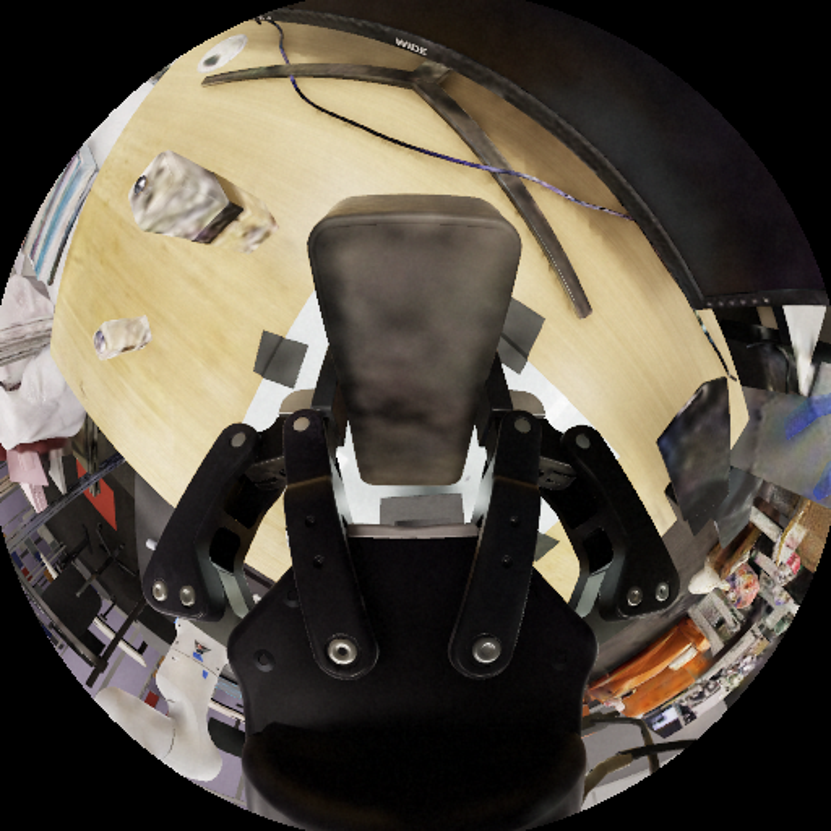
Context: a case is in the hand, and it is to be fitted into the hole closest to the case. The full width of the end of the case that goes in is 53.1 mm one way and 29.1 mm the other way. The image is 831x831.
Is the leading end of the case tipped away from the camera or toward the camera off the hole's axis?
away
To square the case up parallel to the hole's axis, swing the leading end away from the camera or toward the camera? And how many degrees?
toward, 2°
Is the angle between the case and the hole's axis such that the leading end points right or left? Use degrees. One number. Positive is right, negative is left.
-5
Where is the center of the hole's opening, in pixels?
[423, 534]
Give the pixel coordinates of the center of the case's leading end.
[410, 463]
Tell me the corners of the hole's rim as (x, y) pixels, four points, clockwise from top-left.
[394, 520], [451, 517], [453, 547], [394, 550]
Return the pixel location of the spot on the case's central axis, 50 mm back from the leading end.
[411, 402]
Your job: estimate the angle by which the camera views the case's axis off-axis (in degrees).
30°
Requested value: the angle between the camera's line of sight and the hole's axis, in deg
18°
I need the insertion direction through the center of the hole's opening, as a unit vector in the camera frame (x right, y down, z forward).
[0.07, 0.65, 0.76]
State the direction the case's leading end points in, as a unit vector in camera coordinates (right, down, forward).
[-0.02, 0.64, 0.77]
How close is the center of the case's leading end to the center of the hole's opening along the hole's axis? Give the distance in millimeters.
Hard to tell from this far: about 124 to 153 mm. A closer look would settle it.
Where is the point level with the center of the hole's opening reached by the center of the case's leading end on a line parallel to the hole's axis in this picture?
[422, 535]
